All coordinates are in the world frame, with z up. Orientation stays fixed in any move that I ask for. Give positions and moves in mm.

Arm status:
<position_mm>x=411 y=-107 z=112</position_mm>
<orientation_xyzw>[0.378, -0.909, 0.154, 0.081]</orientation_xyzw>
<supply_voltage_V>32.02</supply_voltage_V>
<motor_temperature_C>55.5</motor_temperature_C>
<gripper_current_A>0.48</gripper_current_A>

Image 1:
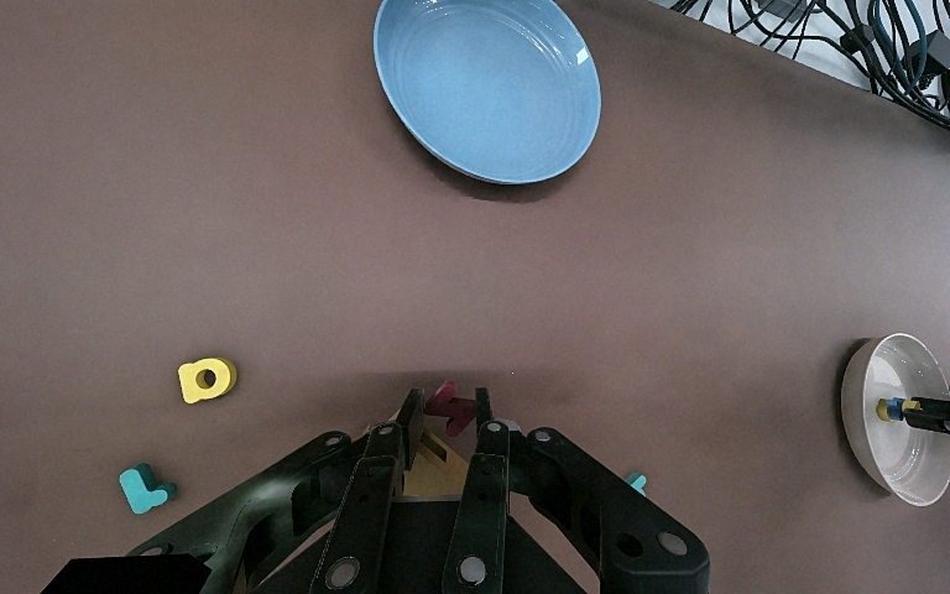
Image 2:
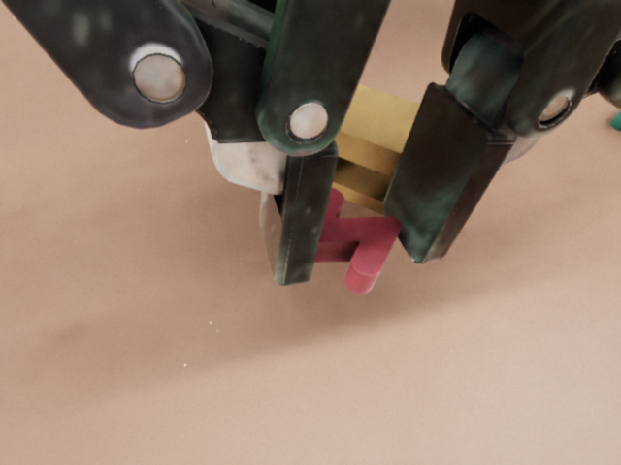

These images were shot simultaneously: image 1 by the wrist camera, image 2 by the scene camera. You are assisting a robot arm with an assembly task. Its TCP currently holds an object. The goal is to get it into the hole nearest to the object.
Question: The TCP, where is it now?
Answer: x=411 y=-107 z=112
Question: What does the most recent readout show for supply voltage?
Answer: 32.02 V
